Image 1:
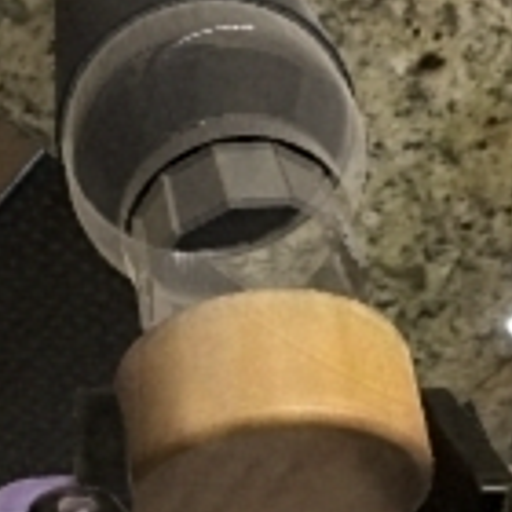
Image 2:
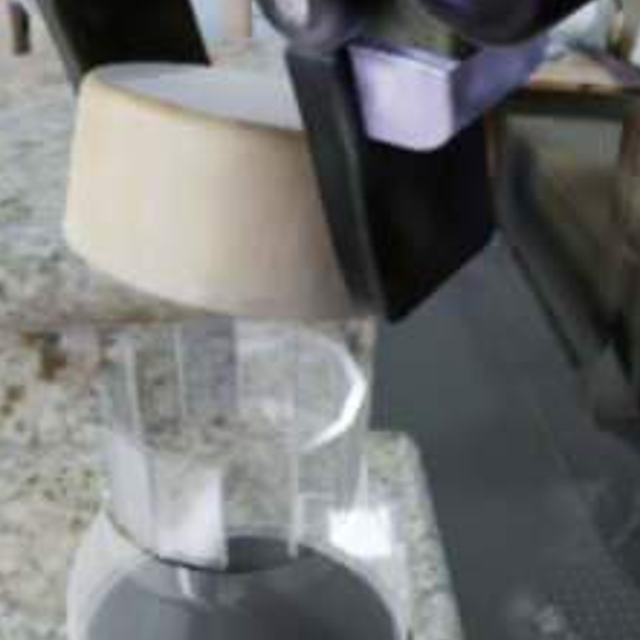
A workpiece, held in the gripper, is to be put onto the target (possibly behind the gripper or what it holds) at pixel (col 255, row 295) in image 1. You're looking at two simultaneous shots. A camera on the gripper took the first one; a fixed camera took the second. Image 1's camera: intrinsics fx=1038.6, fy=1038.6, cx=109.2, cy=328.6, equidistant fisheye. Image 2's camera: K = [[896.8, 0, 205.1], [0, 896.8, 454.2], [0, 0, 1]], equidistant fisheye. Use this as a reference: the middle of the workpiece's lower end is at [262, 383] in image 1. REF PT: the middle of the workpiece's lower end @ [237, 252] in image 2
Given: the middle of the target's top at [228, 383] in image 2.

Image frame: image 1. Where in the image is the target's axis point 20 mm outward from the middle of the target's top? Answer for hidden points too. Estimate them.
[274, 365]
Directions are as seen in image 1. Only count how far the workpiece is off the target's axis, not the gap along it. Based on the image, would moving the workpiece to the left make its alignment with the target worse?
Yes
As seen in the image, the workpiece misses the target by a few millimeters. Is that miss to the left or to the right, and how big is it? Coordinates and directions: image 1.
To the left, 2.8 mm
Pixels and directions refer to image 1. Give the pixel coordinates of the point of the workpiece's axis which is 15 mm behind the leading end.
[271, 461]
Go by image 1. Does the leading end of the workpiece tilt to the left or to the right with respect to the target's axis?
right
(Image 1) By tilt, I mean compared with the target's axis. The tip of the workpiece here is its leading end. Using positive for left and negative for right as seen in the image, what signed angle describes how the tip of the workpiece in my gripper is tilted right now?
-6°
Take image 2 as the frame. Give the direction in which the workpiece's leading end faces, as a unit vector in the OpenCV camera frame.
[-0.16, 0.84, 0.52]
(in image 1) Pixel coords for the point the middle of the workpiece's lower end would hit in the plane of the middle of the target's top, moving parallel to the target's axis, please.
[240, 298]
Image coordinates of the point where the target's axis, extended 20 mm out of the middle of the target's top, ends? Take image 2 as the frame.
[223, 270]
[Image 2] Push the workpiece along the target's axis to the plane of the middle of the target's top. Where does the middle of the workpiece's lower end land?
[242, 389]
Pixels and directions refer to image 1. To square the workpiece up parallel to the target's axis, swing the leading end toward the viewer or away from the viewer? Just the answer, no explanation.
away
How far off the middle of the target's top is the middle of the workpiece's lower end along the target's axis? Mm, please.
23.8 mm
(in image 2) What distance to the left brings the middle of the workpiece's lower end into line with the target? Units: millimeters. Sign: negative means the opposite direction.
2.1
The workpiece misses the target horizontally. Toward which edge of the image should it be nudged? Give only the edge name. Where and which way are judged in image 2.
left
